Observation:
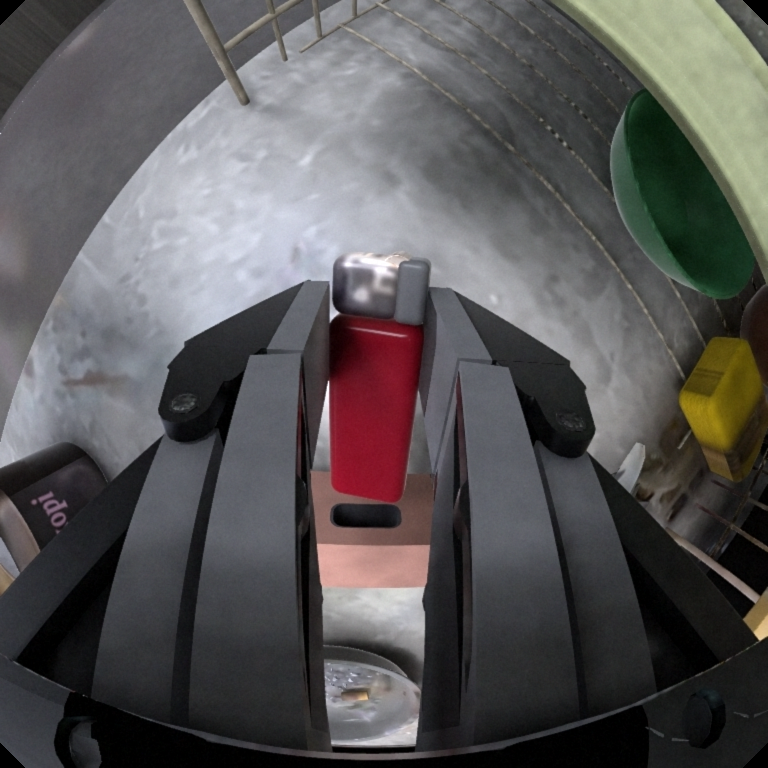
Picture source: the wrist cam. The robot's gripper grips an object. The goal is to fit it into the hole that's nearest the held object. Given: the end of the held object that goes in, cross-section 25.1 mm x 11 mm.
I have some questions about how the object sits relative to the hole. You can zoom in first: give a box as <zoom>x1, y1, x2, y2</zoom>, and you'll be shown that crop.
<zoom>190, 240, 570, 620</zoom>
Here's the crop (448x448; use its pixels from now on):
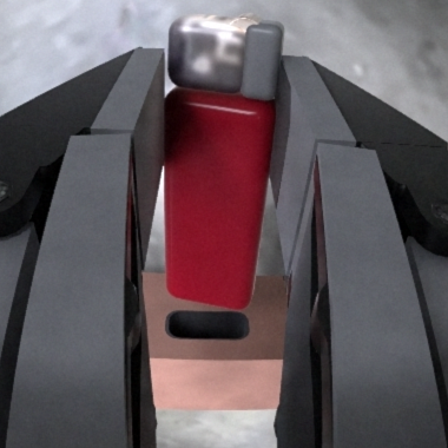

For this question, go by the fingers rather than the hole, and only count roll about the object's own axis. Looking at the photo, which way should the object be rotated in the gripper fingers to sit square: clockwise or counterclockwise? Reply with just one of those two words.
counterclockwise

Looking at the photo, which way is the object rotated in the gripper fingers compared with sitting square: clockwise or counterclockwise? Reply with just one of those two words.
clockwise
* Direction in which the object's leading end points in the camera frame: [-0.07, 0.87, 0.48]
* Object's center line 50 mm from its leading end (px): (219, 141)

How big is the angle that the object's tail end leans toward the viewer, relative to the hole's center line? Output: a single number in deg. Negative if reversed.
-1
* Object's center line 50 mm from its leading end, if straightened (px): (217, 141)
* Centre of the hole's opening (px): (207, 325)
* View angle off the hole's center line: 40°

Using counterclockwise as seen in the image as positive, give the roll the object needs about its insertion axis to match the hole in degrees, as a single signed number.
14

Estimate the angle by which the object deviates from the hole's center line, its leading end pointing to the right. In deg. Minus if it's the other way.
-1
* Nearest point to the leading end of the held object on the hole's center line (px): (209, 281)

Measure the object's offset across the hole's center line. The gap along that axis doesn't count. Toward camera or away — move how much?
6.4 mm away from the camera.

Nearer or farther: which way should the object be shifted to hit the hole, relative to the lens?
Farther

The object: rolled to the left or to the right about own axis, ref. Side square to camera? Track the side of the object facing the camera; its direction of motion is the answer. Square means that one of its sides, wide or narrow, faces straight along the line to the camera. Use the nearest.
Left
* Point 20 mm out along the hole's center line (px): (209, 283)
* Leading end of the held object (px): (209, 296)

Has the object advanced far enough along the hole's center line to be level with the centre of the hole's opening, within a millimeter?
No
